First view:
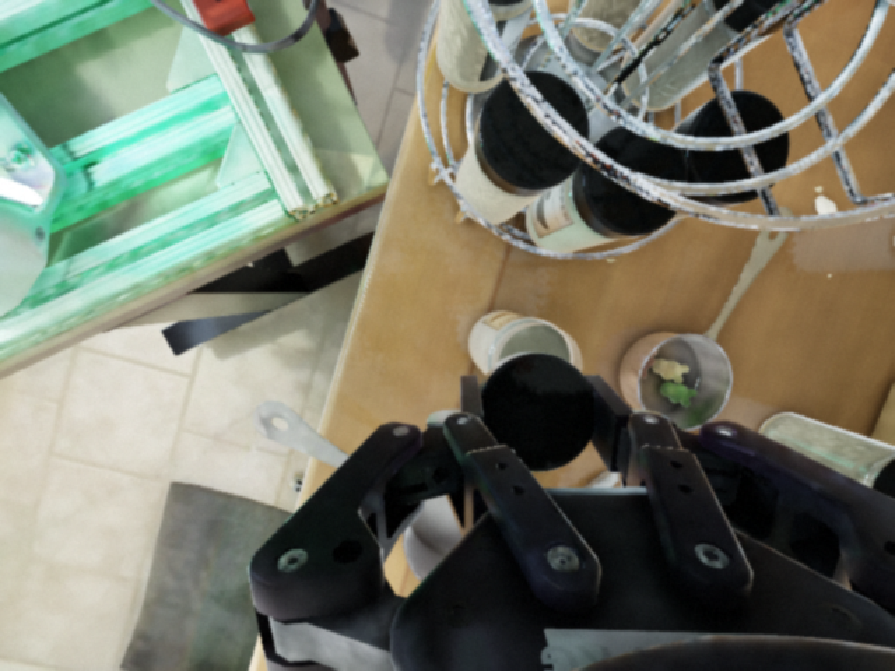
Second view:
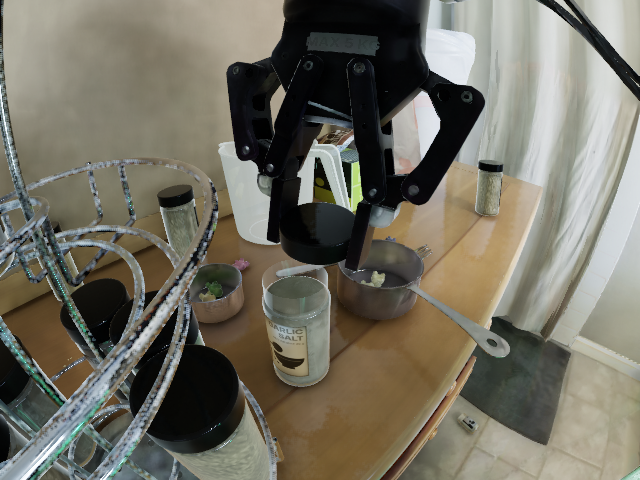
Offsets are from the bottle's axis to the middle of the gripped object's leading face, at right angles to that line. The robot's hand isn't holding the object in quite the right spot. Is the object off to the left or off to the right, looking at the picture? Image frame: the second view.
It's off to the right.
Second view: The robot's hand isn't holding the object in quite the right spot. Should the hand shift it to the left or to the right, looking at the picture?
It should shift it to the left.
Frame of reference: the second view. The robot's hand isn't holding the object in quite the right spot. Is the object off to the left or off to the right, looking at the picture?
It's off to the right.
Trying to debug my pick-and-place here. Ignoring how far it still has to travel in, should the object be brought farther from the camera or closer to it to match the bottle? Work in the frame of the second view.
Closer
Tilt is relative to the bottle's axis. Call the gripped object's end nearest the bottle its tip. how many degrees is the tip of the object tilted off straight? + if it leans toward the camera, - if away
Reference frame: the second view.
-8°
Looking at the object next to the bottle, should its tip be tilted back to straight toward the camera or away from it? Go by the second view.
Its tip should be tilted back toward the camera.
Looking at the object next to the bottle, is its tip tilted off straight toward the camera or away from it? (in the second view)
Its tip is tilted off away from the camera.
